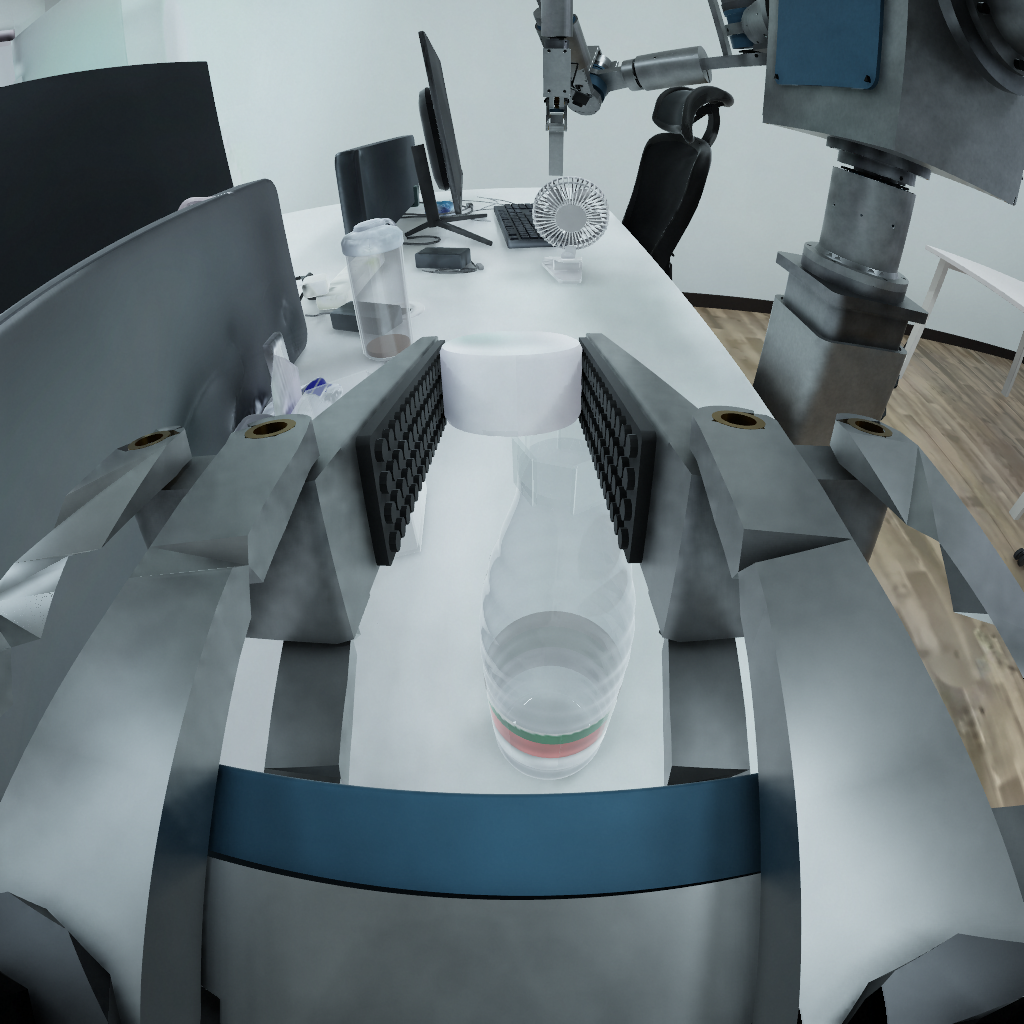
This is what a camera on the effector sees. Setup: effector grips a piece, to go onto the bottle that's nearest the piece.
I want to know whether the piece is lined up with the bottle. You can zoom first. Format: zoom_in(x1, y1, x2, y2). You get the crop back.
zoom_in(380, 210, 710, 540)
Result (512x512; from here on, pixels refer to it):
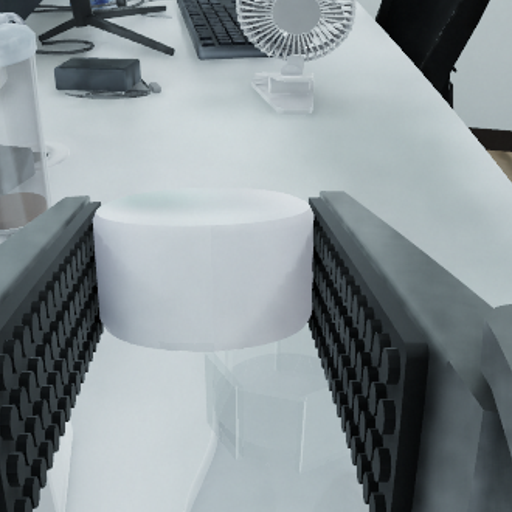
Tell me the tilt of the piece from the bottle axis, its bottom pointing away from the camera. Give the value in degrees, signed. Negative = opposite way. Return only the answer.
-16.0
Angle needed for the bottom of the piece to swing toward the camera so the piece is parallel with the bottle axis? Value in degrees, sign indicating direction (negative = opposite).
-16.0
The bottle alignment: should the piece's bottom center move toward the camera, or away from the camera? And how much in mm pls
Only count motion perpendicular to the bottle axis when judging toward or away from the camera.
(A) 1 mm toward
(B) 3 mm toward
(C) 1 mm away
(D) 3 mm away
C
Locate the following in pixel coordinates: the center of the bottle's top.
x=289, y=347
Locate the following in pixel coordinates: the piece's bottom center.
x=205, y=320
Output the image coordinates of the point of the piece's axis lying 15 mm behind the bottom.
x=203, y=227
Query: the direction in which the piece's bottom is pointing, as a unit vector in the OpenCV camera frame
[0.02, 0.88, 0.48]
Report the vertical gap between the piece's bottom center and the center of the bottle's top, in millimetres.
6 mm
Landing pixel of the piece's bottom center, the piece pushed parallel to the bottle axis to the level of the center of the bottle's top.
x=206, y=349
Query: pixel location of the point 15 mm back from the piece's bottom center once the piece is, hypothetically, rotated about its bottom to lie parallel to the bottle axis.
x=203, y=236
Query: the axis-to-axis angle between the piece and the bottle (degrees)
16.0°
